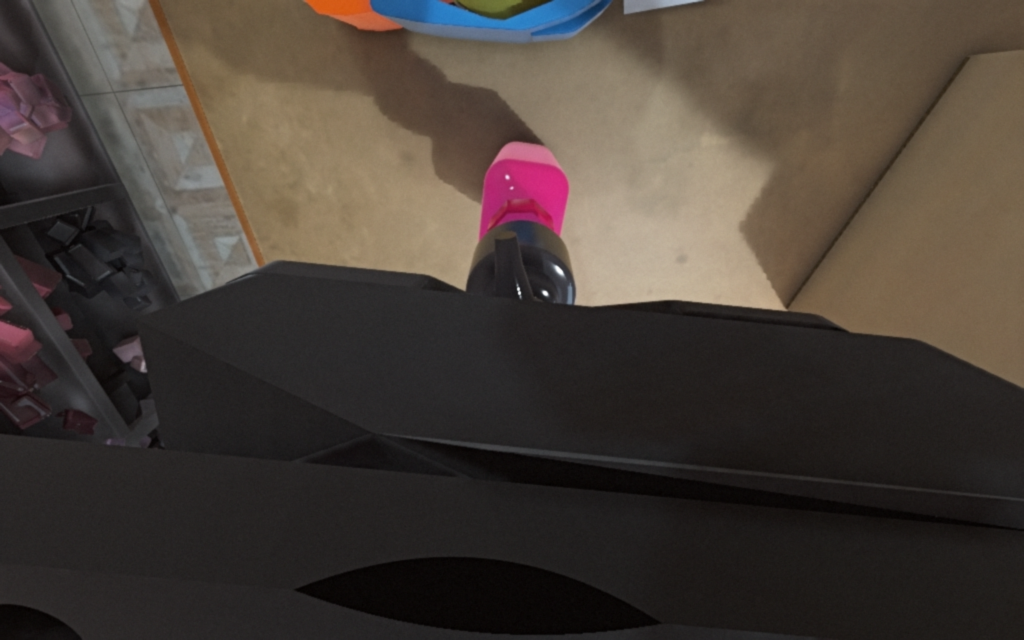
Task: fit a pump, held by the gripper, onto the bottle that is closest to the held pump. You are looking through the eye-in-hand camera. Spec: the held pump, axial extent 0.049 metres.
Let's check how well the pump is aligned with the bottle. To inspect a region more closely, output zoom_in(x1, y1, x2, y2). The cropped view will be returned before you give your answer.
zoom_in(410, 170, 610, 370)
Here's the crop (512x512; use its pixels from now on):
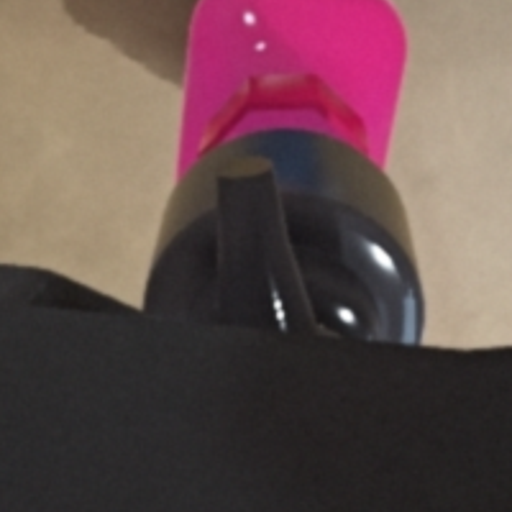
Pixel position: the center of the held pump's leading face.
(284, 249)
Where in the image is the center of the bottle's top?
(284, 186)
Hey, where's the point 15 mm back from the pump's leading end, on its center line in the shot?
(283, 301)
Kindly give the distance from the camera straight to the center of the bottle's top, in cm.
17.9 cm
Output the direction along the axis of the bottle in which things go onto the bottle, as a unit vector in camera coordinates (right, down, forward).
[0.03, -0.47, 0.88]
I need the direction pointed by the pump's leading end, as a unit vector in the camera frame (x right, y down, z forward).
[0.02, -0.55, 0.83]
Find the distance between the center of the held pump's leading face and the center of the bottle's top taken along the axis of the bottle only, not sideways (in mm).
28.5 mm
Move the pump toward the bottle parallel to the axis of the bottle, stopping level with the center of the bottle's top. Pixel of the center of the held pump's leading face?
(286, 186)
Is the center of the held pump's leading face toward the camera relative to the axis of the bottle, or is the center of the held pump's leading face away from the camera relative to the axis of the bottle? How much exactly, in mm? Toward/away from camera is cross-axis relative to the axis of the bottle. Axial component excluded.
away, 0.1 mm
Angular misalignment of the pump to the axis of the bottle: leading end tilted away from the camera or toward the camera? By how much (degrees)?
toward, 6 degrees
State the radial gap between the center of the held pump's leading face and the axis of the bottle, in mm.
0.3 mm
